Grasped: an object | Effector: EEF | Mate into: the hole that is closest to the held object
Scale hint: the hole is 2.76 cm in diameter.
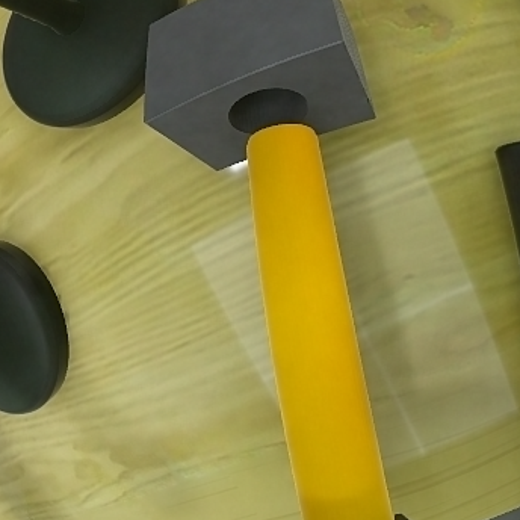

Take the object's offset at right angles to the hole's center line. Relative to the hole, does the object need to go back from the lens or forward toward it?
Forward toward the lens, 6 mm.

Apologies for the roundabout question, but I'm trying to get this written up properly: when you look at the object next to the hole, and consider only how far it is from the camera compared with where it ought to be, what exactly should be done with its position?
Move it closer to the camera

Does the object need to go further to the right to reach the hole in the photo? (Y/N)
N

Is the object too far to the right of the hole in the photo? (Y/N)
Y

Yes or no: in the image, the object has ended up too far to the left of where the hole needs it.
No

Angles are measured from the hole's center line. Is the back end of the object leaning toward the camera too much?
No
